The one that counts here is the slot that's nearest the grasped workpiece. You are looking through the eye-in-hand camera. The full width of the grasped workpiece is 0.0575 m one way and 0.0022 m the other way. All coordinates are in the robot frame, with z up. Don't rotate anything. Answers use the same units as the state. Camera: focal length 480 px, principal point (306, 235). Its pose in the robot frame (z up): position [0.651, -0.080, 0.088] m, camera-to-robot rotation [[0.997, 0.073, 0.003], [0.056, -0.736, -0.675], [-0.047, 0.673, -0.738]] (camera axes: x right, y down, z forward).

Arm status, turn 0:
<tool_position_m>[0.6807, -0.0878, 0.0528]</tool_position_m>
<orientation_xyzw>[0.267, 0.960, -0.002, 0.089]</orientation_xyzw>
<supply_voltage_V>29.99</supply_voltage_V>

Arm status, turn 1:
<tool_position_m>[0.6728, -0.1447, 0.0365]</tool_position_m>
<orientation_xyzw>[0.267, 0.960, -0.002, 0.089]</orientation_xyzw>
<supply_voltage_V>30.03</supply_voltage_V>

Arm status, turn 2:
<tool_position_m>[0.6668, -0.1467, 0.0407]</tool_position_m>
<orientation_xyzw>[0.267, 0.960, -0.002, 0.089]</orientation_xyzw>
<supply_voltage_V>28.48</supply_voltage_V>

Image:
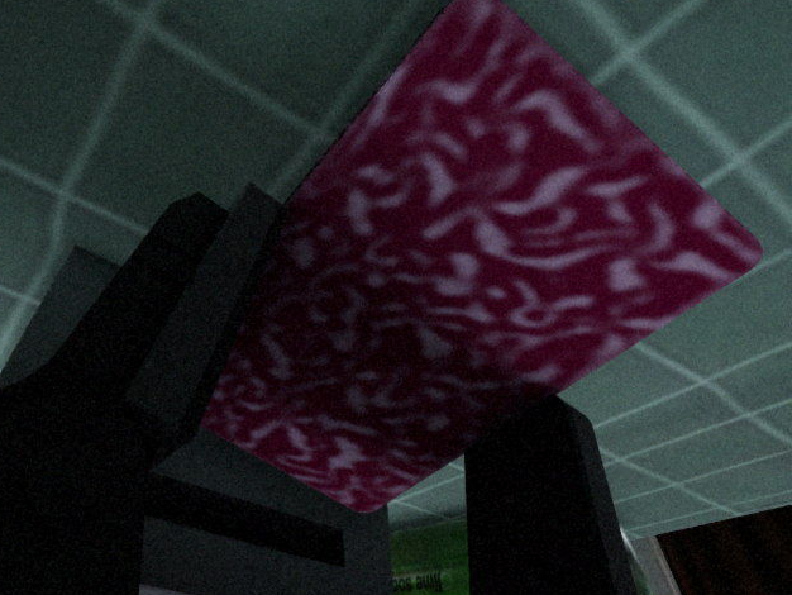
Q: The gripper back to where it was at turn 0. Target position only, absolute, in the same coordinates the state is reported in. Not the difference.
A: [0.6807, -0.0878, 0.0528]
